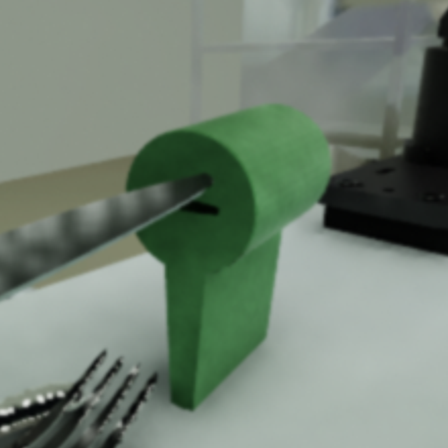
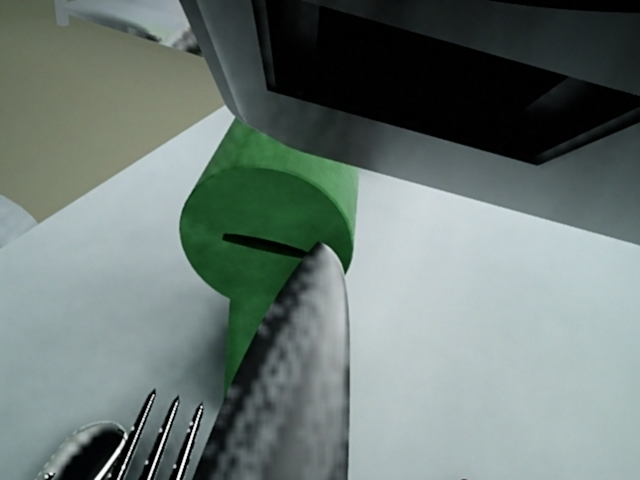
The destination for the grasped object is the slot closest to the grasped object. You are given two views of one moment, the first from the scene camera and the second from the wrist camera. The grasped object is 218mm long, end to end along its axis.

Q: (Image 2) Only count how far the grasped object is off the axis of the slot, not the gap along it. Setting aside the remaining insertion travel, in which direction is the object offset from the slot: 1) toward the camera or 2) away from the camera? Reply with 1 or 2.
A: 1
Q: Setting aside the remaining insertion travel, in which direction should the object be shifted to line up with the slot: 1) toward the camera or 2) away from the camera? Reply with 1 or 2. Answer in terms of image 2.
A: 2
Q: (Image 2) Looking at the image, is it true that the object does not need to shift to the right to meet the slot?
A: Yes
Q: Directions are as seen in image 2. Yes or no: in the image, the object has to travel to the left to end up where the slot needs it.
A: Yes
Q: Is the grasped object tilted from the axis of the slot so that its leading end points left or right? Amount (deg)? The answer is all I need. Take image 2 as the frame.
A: Right, 1.5°
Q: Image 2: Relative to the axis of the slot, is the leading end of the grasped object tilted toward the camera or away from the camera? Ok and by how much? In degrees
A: Toward, 0.7°
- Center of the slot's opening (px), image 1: [185, 205]
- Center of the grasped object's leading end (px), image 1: [208, 175]
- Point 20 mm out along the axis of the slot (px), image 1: [139, 227]
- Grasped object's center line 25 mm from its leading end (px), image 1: [140, 204]
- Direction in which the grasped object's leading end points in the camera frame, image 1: [0.65, -0.32, 0.69]
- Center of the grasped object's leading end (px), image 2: [323, 244]
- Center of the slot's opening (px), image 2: [265, 245]
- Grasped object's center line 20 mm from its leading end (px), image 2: [308, 323]
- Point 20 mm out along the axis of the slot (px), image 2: [244, 311]
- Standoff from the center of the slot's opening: 10 mm
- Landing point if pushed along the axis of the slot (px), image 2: [328, 213]
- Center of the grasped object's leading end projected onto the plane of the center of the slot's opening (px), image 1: [229, 165]
